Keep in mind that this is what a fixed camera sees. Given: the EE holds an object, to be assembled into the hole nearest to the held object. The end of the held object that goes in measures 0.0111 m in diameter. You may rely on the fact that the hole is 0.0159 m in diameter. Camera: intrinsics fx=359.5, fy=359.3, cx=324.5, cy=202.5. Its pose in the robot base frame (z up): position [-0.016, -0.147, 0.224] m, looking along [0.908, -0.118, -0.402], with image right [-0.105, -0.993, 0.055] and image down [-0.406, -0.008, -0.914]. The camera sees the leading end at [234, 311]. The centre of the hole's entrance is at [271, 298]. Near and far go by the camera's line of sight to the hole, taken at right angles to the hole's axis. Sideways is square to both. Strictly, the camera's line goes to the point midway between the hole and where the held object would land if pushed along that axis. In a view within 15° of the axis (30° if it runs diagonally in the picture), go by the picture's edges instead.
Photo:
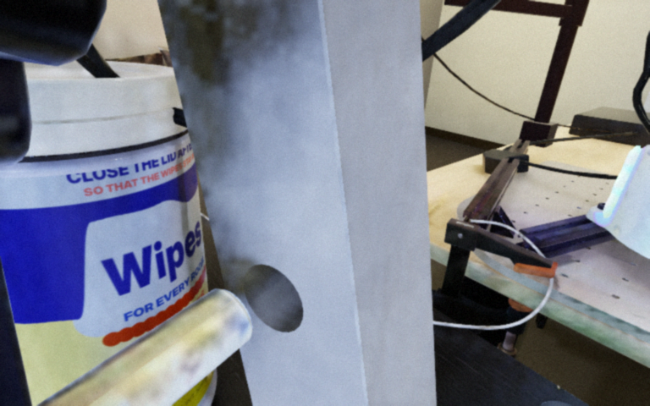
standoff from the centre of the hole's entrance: 10.4 mm
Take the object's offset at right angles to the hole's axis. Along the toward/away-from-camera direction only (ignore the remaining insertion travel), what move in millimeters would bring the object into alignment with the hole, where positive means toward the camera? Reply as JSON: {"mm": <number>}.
{"mm": -2.8}
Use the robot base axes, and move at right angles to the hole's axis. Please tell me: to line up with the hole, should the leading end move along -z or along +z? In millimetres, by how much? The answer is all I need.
3.8 mm -z
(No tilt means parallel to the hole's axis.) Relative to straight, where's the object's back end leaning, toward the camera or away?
It's leaning away from the camera.
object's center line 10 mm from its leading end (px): [186, 347]
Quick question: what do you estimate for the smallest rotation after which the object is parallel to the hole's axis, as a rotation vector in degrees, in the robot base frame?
[3, 4, 5]
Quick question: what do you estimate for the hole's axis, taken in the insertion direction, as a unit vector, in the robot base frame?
[0.79, -0.61, 0.00]
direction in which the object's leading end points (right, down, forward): [0.60, -0.37, 0.71]
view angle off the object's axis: 66°
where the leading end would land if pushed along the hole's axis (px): [271, 283]
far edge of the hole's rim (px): [254, 312]
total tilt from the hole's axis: 7°
